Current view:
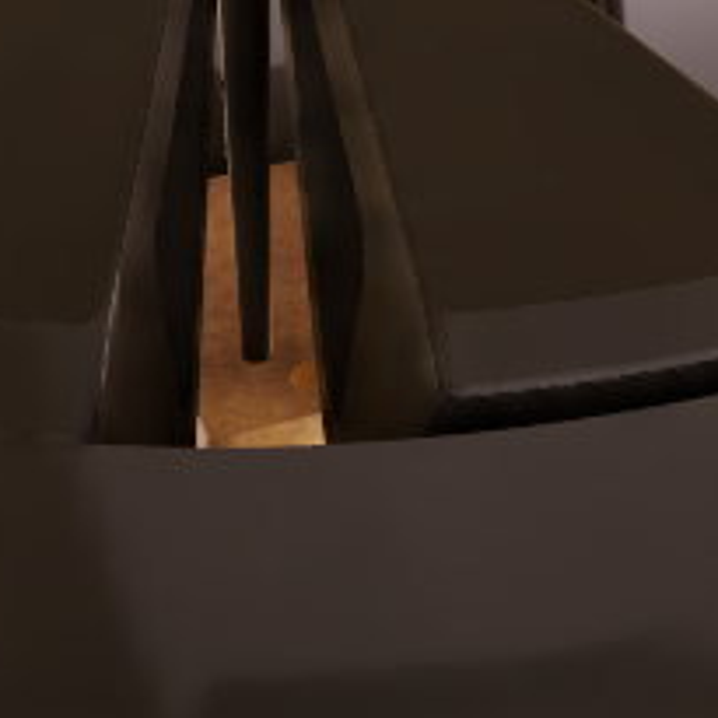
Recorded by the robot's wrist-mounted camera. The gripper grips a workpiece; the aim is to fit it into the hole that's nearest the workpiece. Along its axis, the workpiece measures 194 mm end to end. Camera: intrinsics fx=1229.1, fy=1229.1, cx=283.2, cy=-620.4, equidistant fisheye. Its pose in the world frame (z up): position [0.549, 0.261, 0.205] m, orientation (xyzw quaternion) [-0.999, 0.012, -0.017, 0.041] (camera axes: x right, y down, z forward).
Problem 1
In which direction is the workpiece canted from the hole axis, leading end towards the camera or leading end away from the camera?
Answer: away
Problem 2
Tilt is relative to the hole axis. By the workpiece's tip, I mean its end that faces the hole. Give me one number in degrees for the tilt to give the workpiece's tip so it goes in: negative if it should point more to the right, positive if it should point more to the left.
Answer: -4°
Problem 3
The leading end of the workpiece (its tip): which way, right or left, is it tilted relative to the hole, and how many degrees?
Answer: Left, 4°
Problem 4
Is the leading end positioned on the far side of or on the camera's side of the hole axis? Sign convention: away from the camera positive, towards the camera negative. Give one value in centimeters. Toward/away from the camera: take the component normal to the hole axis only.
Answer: 0.3
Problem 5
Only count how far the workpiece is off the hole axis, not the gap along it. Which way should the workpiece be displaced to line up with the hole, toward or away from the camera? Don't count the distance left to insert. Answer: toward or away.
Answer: toward
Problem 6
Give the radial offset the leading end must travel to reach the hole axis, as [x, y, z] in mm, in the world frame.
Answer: [6.7, 0.4, 2.6]
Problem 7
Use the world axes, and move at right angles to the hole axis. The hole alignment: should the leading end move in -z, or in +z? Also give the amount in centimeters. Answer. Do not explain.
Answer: +z, 0.3 cm
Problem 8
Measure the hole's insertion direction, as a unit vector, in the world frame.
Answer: [0.06, -1.00, 0.00]
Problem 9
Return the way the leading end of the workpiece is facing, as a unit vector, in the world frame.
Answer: [-0.02, -1.00, -0.05]
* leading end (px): x=256, y=354
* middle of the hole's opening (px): x=318, y=375
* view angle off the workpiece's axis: 46 deg
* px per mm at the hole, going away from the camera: 5.3
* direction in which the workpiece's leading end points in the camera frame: [0.01, 1.00, -0.03]
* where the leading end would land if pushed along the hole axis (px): x=257, y=366
